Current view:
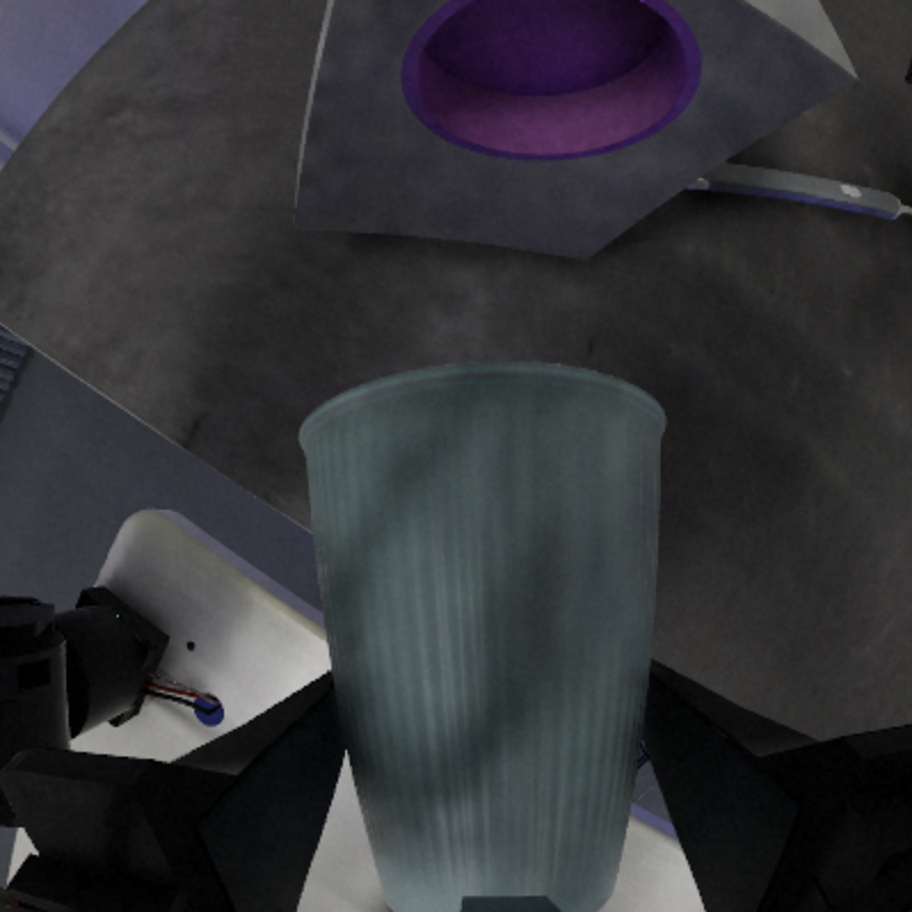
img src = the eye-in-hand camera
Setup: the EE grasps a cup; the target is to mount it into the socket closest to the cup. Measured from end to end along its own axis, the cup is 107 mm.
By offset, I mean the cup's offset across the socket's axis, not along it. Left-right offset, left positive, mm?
26 mm

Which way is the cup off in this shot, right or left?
It's off to the left.

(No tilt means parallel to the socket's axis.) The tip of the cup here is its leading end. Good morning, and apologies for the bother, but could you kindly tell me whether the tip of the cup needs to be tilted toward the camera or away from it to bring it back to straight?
Toward

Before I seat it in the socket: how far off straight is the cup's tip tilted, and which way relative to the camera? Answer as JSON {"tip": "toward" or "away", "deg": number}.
{"tip": "away", "deg": 8}

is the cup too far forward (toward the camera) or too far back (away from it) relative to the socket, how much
too far forward, 13 mm

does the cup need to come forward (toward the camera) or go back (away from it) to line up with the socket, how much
back, 13 mm

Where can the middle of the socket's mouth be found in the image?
x=551, y=80

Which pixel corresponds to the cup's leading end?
x=480, y=433

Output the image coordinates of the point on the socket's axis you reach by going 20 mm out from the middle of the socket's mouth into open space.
x=558, y=124

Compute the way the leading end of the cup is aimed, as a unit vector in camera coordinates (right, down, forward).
[-0.04, -1.00, 0.03]

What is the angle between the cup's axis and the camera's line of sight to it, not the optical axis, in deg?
73

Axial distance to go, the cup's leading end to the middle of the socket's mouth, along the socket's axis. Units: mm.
118 mm

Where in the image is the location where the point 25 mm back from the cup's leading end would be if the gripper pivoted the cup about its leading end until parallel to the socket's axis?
x=485, y=541

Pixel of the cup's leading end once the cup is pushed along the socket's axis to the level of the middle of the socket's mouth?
x=462, y=59
